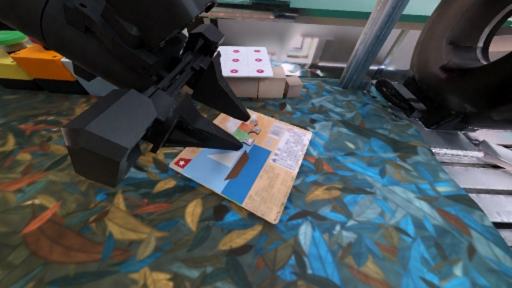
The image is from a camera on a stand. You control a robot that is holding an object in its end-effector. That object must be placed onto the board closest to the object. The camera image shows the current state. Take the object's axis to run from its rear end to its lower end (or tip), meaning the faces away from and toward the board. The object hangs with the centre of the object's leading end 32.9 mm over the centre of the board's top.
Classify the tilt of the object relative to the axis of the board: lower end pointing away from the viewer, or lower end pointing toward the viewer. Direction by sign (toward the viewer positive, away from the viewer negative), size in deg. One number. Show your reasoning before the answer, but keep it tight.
Lower end at [246, 134]
10 mm back along its center line: [245, 128]
If it were straight, that would be at [245, 128]
The difference has a component of 0.1 px away from the viewer
At about 0.62 px/mm, that's 0.1 / 0.62 = 0.2 mm
Its rear end leans asin(0.2 / 10) = 1° that way, so its lower end points toward the viewer
So: 1
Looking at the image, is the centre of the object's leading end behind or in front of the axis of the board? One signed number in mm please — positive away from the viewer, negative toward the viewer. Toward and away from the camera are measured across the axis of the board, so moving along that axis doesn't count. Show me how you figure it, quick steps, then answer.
Lower end at [246, 134], board at [247, 147]
Gap along the axis ≈ 32.9 mm
Pushed straight on, it lands at [246, 150]
Its miss has a component of 3.5 px toward the viewer
Scale that way ≈ 0.58 px/mm
Offset = 3.5 / 0.58 = 6.0 mm
So: -6.0
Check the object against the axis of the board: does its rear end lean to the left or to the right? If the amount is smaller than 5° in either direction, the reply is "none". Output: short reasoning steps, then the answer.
Lower end at [246, 134]
10 mm back along its center line: [245, 128]
If it were straight, that would be at [245, 128]
The difference has a component of 0.3 px to the left
At about 0.87 px/mm, that's 0.3 / 0.87 = 0.3 mm
Its rear end leans asin(0.3 / 10) = 2° that way, so its lower end points to the right
So: none
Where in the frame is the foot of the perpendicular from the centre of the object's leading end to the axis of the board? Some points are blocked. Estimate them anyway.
[248, 130]
